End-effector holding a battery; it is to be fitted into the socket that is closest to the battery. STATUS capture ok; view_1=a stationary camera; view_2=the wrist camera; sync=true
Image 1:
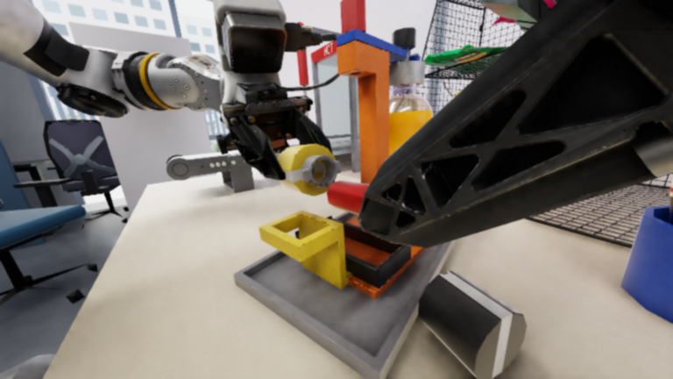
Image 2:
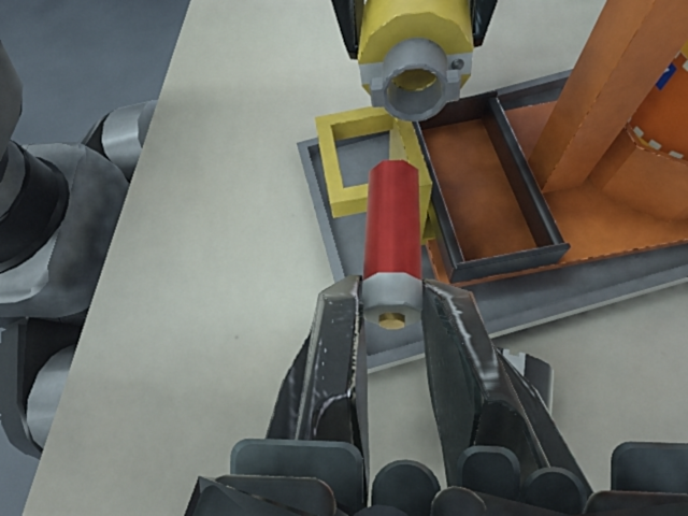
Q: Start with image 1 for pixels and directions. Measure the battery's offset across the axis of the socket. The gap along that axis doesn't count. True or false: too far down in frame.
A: True
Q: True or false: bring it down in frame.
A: False
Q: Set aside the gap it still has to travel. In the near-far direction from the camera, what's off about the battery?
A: It's too near the camera.
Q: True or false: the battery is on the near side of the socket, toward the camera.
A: True
